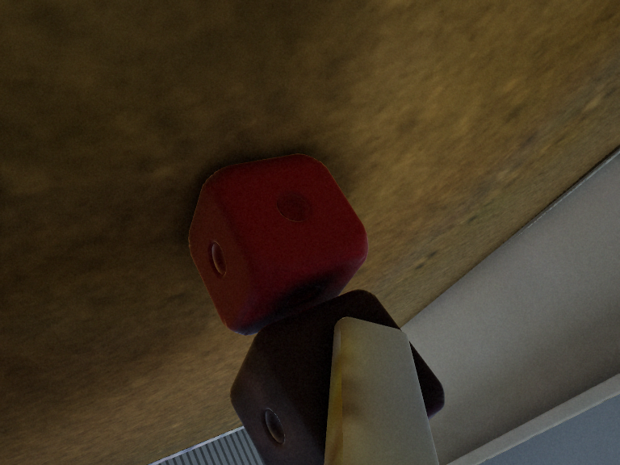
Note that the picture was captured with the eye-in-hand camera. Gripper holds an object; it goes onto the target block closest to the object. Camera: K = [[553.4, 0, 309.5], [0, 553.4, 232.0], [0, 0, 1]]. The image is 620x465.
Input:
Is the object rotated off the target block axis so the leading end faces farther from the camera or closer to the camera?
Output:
farther
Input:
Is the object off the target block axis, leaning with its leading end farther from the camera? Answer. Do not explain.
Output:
yes
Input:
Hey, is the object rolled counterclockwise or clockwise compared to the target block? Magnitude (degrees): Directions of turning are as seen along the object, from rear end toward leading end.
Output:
1° clockwise
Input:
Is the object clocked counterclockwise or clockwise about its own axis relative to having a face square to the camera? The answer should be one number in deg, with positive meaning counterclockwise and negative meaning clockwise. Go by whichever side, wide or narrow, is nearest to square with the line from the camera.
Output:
-31
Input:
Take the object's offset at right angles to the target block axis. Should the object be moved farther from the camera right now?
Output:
No
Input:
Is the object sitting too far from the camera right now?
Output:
Yes
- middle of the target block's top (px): (303, 297)
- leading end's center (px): (294, 337)
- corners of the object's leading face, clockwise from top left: (254, 326), (367, 280), (323, 346), (224, 393)
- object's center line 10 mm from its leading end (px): (314, 369)
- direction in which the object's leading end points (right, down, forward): [-0.53, -0.73, 0.43]
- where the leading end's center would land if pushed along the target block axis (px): (286, 322)
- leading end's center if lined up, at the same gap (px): (312, 313)
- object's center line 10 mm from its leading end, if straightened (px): (311, 371)
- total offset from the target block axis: 0.014 m
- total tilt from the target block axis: 6°
